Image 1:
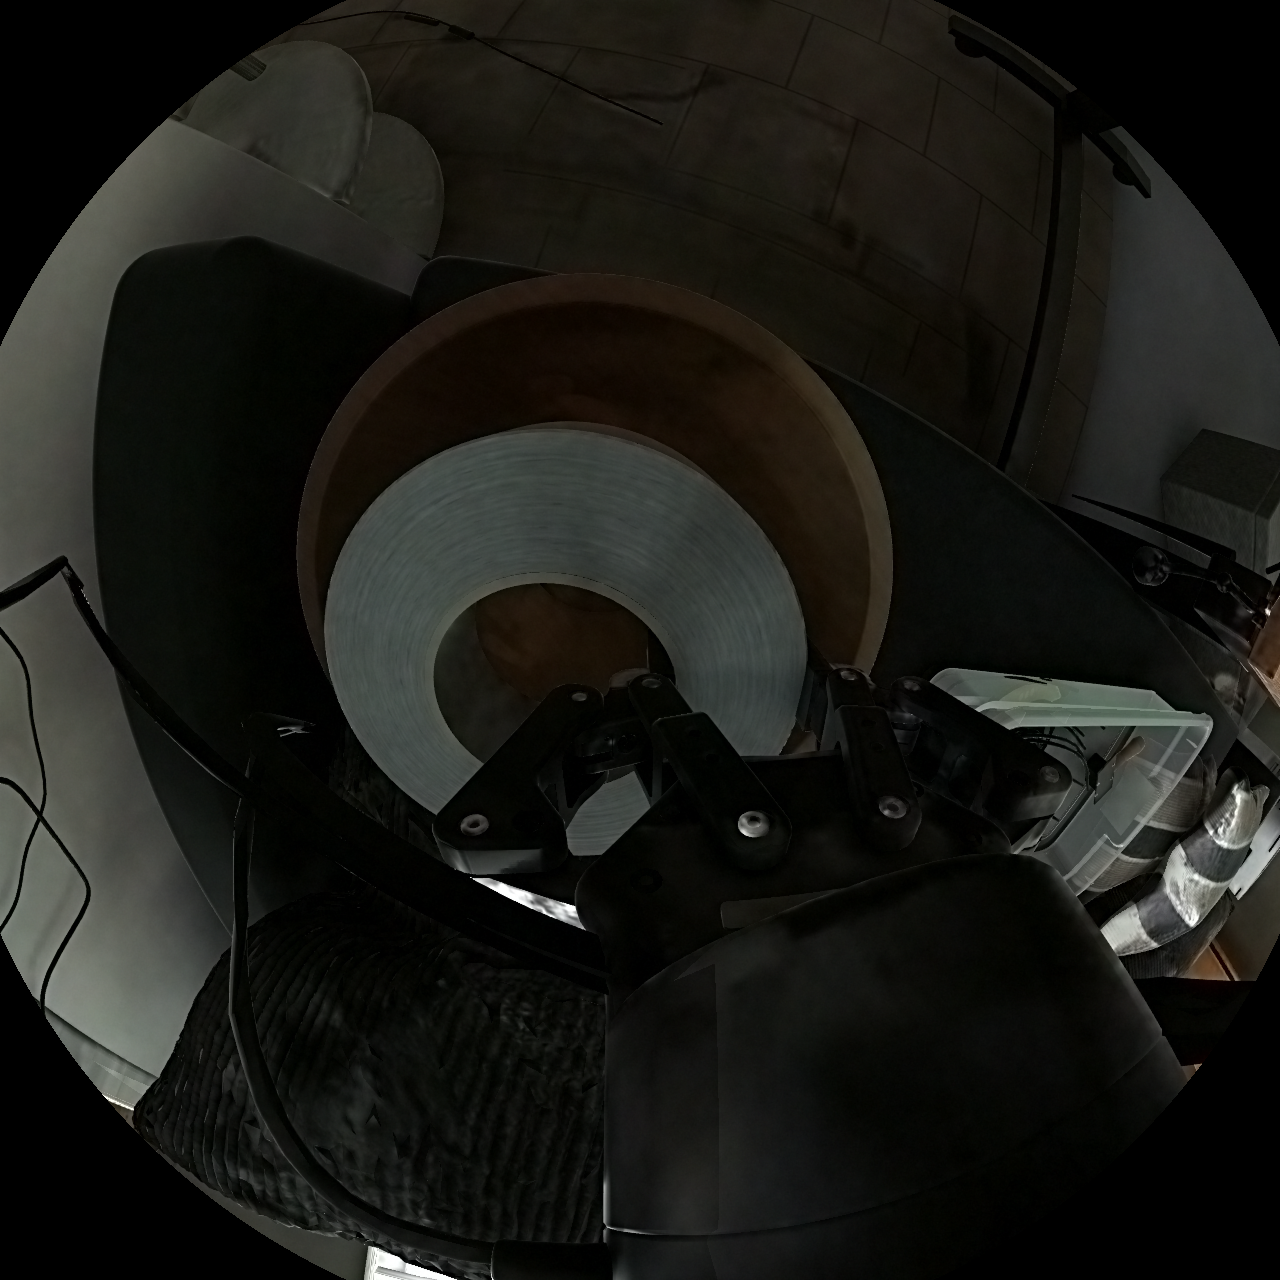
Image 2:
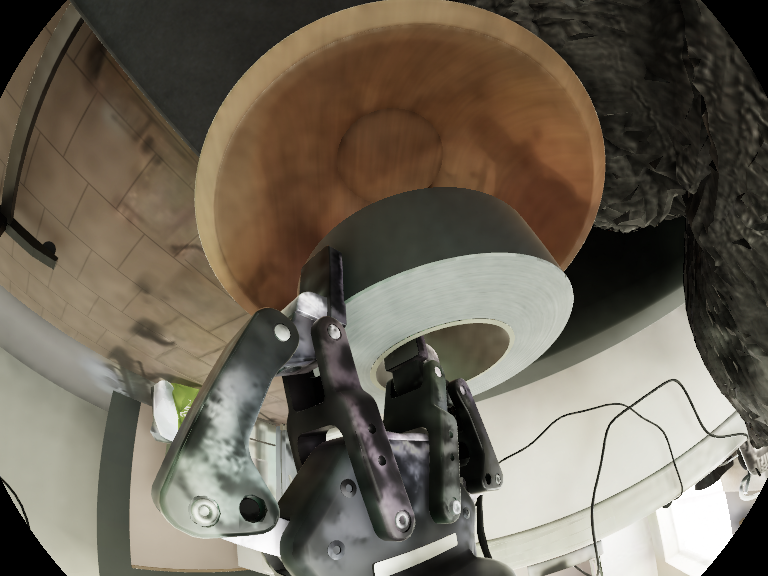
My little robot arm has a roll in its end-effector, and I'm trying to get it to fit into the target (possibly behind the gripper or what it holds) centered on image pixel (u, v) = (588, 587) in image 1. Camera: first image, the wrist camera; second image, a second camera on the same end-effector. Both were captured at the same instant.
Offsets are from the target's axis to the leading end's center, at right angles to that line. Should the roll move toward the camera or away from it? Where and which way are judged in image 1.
away
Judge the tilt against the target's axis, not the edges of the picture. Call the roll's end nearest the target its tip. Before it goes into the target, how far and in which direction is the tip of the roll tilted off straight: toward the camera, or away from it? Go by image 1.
1.7° toward the camera
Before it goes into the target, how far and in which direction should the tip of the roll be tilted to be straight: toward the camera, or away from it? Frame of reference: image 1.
1.7° away from the camera
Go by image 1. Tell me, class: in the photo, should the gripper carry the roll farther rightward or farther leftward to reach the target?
It should carry it farther rightward.
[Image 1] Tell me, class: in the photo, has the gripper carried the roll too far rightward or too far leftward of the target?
It has carried it too far leftward.
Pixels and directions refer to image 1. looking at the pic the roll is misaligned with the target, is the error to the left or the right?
to the left
